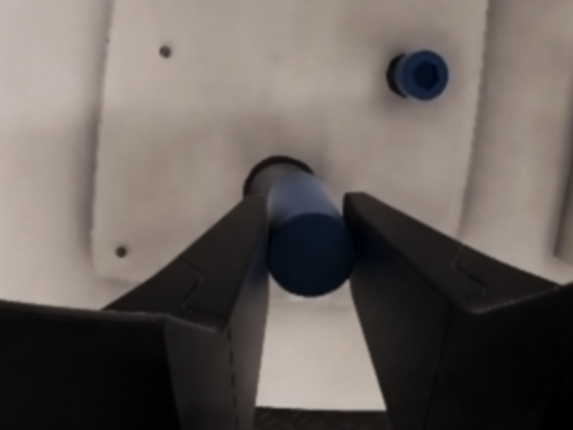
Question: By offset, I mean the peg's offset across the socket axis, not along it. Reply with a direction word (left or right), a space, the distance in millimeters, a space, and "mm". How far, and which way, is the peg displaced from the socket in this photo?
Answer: right 3.8 mm

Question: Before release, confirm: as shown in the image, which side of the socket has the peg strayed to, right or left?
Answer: Right

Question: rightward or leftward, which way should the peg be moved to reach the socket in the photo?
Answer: leftward

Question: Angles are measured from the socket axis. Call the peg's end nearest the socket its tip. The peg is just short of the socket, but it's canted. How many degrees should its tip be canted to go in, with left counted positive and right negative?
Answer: +2°

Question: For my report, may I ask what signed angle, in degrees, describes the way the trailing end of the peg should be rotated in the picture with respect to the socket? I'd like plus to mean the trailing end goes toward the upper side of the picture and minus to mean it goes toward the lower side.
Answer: -3°

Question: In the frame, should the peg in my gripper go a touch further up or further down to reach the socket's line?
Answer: down

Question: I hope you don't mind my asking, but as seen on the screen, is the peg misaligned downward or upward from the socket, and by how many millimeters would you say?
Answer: Upward, 0.8 mm
